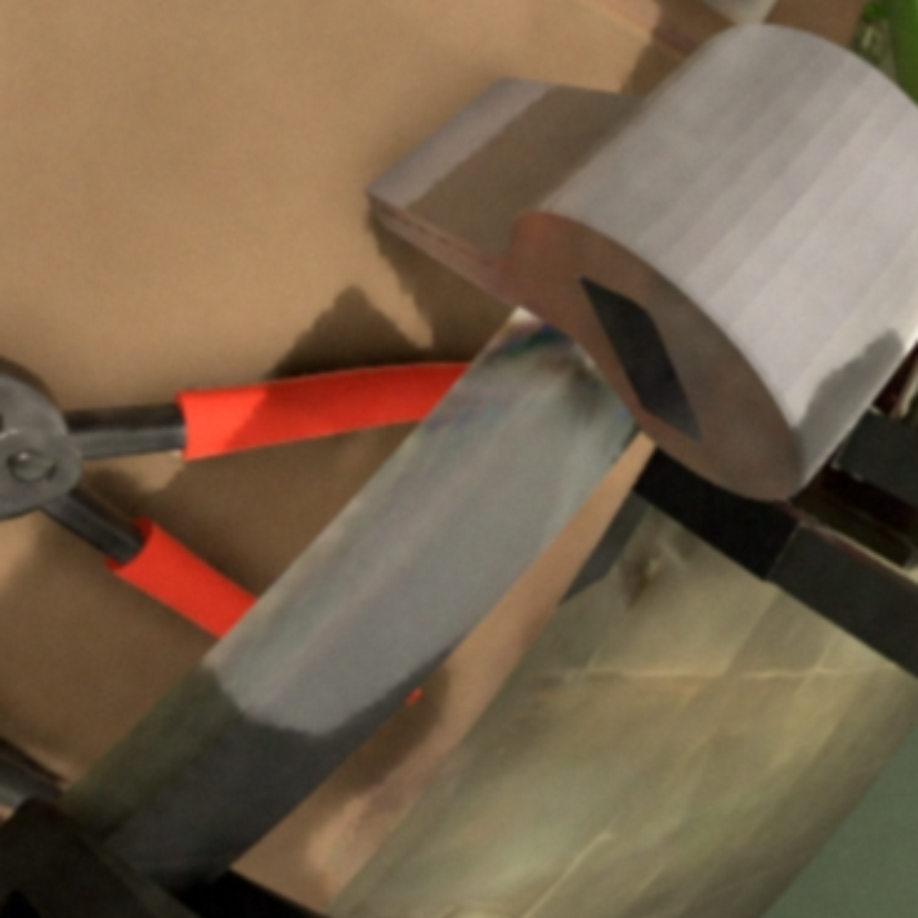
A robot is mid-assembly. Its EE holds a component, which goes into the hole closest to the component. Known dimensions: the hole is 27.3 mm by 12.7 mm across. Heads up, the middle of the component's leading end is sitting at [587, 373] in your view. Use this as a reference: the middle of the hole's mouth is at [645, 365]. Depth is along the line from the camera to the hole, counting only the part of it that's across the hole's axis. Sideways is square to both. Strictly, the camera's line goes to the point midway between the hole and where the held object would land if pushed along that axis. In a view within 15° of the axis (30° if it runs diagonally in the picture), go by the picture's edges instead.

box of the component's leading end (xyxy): [520, 308, 642, 428]
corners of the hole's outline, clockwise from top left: [575, 272], [648, 307], [708, 449], [642, 409]
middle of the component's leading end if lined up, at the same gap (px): [613, 396]
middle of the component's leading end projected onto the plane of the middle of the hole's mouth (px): [619, 342]
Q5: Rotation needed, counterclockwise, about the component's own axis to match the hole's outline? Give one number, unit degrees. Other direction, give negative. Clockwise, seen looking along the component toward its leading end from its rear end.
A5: 5.8
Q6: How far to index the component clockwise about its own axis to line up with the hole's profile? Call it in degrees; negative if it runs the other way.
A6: -5.8
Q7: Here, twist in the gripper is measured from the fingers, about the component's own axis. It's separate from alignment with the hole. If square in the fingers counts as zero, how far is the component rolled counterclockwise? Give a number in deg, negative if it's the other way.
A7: -9.0
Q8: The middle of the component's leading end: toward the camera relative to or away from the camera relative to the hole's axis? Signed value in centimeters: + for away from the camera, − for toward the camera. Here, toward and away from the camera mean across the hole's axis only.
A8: 0.12
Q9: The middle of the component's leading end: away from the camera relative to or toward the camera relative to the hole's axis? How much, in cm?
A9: away, 0.12 cm
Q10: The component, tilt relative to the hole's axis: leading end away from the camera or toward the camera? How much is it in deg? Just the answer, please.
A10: toward, 5.5°
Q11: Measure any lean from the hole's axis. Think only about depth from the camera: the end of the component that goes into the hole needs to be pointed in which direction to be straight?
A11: Away from the camera
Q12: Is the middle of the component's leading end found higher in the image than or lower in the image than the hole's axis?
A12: higher
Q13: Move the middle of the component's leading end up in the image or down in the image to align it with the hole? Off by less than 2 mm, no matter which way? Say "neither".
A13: down
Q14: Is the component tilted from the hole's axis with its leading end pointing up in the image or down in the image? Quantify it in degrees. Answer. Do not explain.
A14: up, 7.5°
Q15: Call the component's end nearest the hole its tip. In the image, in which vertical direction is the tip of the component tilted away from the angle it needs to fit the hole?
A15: Up
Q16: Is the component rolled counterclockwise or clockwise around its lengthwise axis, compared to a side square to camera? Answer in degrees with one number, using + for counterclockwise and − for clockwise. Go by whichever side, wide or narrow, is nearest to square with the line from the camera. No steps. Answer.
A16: 35.8
